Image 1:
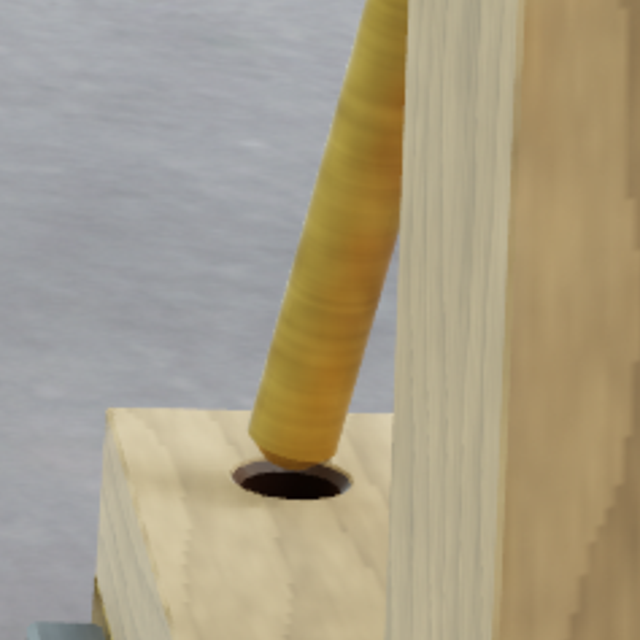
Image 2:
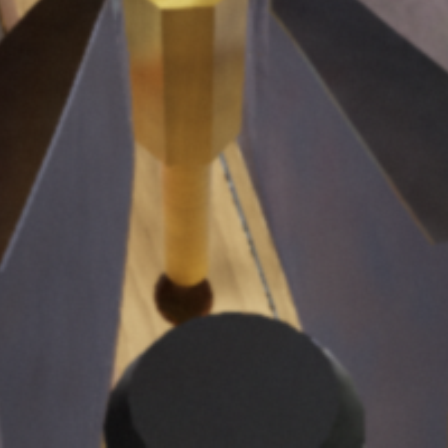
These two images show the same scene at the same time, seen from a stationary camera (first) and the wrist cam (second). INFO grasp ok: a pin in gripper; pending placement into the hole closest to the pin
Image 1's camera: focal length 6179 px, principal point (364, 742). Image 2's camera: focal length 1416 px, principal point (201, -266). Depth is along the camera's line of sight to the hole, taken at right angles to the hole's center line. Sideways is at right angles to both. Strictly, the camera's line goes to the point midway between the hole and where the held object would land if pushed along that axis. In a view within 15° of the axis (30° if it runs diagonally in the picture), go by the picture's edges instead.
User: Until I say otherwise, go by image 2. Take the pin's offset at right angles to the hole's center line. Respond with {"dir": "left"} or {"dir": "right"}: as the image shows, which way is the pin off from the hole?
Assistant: {"dir": "left"}
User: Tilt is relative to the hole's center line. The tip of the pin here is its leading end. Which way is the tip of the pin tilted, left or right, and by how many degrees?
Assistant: Right, 11 degrees
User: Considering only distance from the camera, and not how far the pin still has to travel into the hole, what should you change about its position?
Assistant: Move it closer to the camera
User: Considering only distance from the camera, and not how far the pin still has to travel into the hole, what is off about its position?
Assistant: It is too far from the camera
